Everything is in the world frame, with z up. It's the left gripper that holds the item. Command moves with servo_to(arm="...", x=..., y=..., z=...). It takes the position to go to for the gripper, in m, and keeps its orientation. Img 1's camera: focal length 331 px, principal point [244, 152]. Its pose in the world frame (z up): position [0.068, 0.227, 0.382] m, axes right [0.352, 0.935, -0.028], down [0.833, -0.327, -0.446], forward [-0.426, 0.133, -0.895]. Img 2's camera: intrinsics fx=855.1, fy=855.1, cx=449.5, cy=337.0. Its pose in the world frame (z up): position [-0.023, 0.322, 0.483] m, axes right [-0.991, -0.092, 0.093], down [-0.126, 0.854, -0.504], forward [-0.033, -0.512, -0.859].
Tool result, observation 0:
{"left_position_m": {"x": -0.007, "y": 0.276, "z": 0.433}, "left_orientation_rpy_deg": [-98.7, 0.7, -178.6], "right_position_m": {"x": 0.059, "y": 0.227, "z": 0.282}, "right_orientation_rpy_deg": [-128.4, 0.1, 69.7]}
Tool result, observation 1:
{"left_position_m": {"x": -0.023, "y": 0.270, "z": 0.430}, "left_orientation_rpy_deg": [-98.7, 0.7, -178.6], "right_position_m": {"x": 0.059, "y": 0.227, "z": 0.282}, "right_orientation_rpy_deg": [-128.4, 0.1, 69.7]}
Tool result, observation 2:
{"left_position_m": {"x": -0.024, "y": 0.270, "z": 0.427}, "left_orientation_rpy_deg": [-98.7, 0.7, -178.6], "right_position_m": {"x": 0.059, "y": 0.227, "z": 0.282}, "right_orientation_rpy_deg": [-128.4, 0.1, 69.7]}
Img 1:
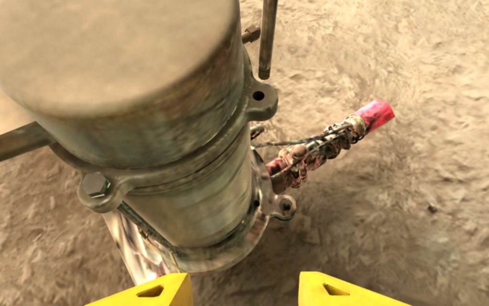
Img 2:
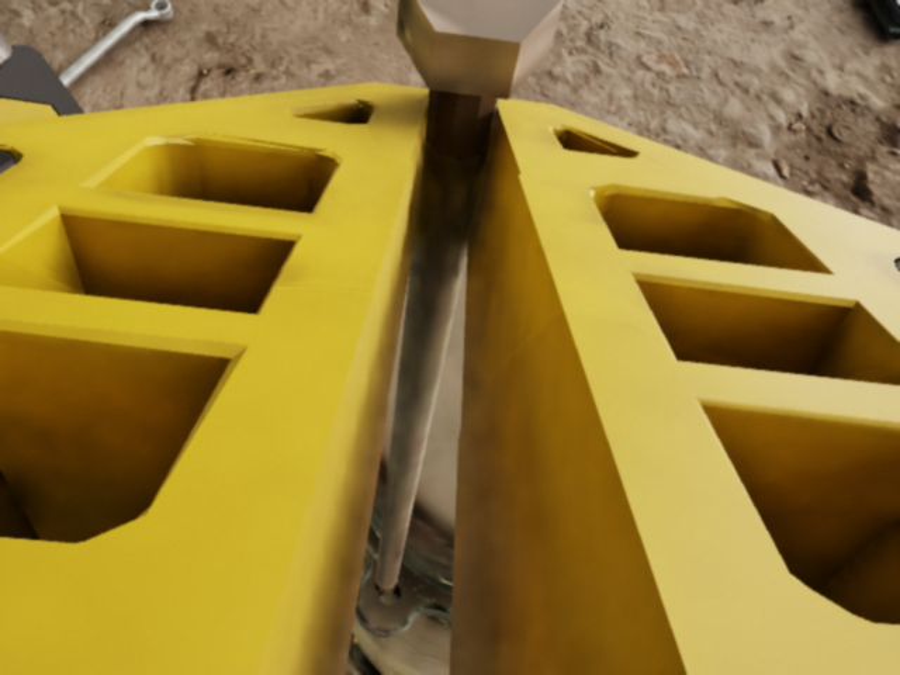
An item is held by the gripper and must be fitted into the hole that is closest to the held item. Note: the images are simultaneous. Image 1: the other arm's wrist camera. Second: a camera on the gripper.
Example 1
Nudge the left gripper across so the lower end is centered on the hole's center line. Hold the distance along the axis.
servo_to(arm="left", x=-0.025, y=0.268, z=0.427)

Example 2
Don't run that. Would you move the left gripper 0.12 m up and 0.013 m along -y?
servo_to(arm="left", x=-0.024, y=0.257, z=0.547)

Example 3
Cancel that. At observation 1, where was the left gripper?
{"x": -0.023, "y": 0.270, "z": 0.430}

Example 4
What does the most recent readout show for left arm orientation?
[-98.7, 0.7, -178.6]

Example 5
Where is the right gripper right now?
{"x": 0.059, "y": 0.227, "z": 0.282}
